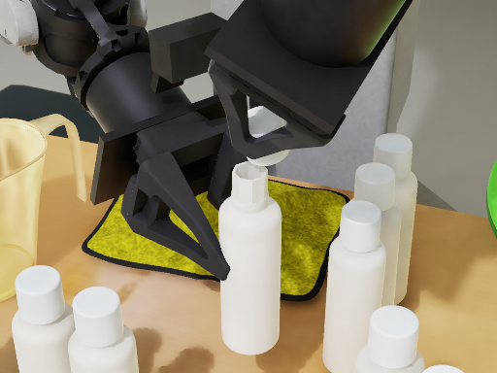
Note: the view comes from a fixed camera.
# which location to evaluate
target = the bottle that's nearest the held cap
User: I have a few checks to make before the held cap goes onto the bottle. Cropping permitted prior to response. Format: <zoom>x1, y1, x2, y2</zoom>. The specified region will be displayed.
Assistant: <zoom>210, 80, 340, 210</zoom>
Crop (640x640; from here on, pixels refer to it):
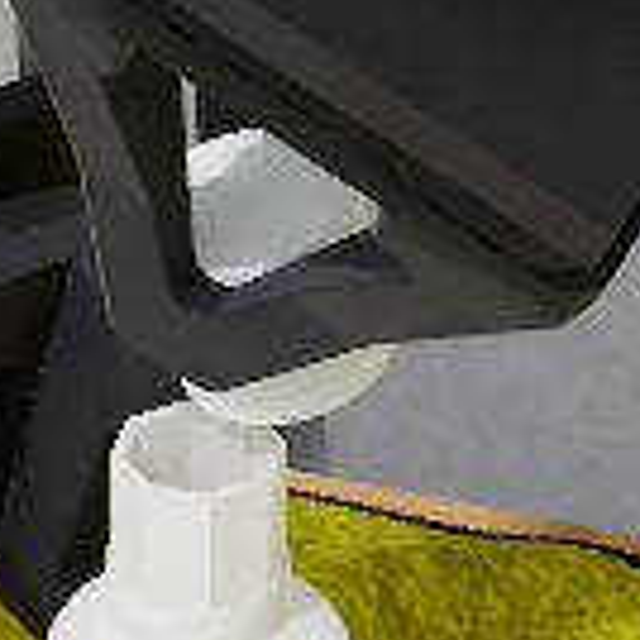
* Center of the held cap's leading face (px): [289, 349]
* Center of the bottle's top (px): [198, 449]
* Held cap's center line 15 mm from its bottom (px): [259, 251]
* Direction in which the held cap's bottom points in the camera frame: [0.23, 0.70, 0.68]
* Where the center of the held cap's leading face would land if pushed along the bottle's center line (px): [288, 416]
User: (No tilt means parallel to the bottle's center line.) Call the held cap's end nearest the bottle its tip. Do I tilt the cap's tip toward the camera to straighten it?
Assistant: Yes.
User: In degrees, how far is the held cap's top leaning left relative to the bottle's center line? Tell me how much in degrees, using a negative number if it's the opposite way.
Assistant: 13
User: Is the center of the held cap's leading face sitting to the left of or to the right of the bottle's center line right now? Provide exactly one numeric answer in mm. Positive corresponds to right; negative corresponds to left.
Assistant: 10.1
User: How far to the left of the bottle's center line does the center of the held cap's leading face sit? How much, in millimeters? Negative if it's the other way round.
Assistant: -10.1
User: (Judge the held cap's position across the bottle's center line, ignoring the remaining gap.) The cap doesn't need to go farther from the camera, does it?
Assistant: No, it doesn't.
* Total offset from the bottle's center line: 12.1 mm
